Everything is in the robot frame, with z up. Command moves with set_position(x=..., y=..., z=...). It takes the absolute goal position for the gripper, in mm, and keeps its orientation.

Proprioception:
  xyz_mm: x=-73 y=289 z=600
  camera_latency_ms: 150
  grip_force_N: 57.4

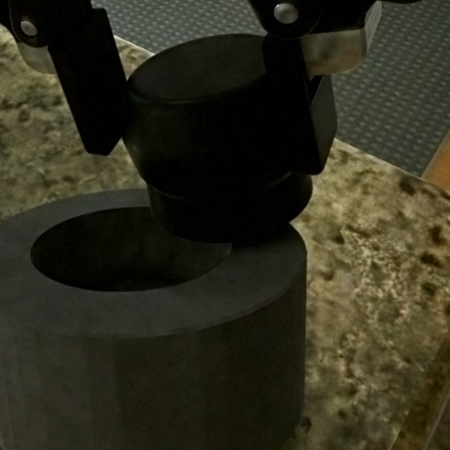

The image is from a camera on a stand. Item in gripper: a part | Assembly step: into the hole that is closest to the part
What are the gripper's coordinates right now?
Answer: x=-73 y=289 z=600
